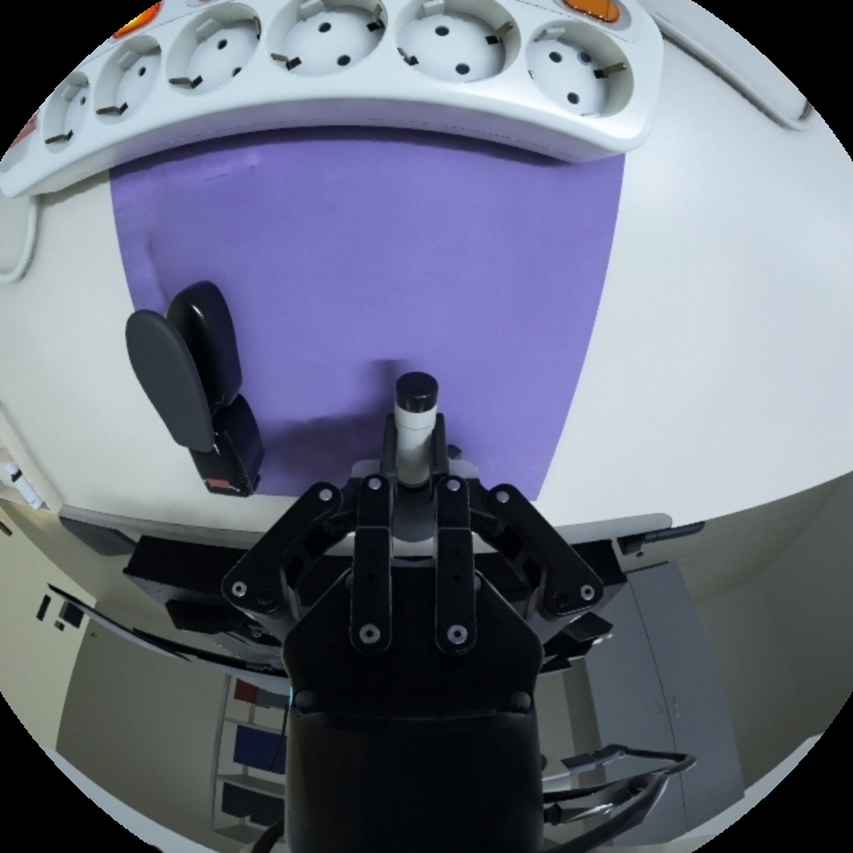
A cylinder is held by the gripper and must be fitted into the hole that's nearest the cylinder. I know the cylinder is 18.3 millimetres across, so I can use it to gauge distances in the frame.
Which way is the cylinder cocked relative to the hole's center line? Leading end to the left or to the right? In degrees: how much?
Left, 1°
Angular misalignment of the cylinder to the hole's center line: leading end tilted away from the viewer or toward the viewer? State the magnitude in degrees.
Away, 5°
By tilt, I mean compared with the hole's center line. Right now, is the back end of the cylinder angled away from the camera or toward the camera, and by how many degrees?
Toward the camera, 5 degrees
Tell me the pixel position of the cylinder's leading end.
(412, 474)
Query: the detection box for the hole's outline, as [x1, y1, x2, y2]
[395, 465, 432, 492]
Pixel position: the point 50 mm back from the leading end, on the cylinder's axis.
(416, 401)
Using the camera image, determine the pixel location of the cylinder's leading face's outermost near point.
(412, 488)
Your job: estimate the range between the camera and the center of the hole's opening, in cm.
19.0 cm
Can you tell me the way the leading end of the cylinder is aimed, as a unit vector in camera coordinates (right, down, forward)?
[-0.06, 0.72, 0.69]
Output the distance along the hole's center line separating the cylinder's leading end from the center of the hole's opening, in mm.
5.8 mm
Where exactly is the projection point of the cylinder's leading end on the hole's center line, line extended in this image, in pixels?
(414, 471)
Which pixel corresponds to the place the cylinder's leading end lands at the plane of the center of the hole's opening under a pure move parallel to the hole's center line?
(412, 481)
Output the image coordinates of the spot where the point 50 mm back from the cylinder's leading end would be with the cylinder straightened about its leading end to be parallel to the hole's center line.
(415, 395)
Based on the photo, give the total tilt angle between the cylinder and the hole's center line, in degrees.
5°
